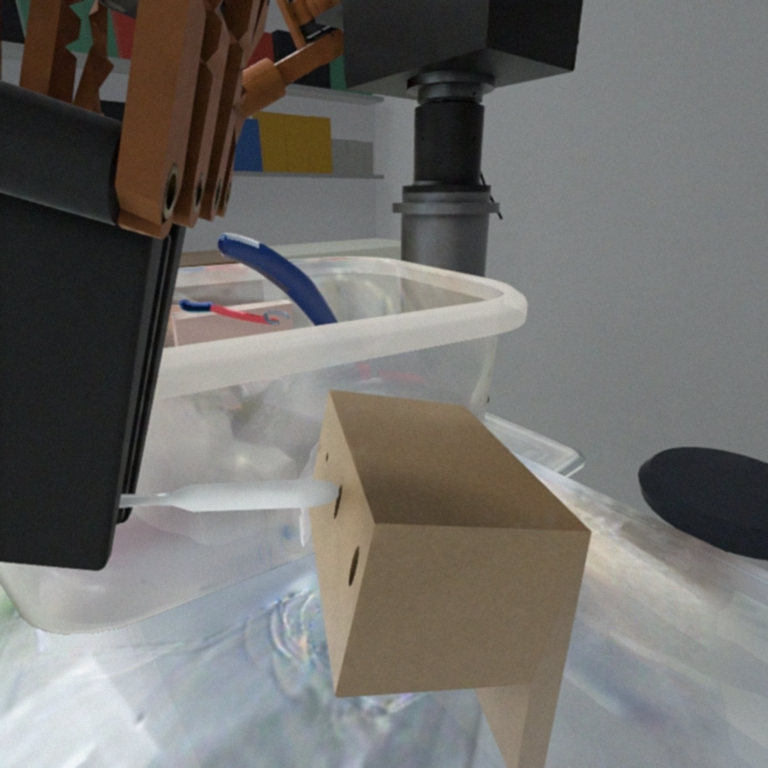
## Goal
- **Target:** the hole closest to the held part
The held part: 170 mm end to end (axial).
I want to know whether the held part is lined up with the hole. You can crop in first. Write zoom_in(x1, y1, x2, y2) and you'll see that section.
zoom_in(200, 380, 370, 550)
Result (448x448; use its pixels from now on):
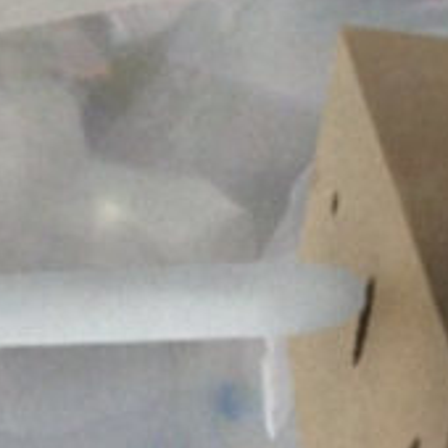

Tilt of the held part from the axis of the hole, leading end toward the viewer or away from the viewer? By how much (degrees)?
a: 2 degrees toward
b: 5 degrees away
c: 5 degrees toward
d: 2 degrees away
c

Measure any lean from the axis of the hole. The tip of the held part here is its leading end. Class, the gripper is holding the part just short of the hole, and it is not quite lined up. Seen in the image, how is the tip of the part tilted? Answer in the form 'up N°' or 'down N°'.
up 5°

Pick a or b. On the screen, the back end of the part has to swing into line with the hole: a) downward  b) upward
b

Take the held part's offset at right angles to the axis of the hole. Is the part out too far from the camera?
No
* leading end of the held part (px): (365,295)
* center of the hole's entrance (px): (363,321)
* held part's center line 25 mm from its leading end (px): (57,308)
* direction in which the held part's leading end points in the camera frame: [0.98, 0.01, 0.22]
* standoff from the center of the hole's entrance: 0 mm
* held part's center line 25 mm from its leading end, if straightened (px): (58,278)
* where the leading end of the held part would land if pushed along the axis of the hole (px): (370,295)
